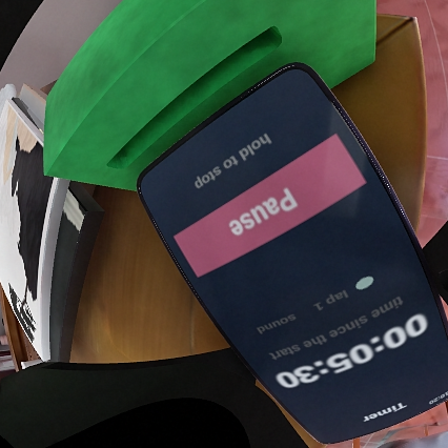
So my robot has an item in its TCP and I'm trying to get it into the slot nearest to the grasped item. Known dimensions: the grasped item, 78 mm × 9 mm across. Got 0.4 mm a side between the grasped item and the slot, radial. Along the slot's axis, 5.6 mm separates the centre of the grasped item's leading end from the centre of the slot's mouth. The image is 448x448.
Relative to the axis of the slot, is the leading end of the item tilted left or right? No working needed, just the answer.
left
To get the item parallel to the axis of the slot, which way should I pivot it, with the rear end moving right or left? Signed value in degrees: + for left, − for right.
5
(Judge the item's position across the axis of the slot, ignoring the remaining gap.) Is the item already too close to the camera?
No
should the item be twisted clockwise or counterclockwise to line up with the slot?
counterclockwise
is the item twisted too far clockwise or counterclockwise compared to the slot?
clockwise
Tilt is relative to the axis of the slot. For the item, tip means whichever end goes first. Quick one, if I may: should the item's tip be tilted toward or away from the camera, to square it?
Away
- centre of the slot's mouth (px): [183, 104]
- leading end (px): [208, 120]
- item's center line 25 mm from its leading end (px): [245, 181]
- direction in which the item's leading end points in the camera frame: [-0.51, -0.85, 0.12]
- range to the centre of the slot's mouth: 8.5 cm
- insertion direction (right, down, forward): [-0.43, -0.84, 0.33]
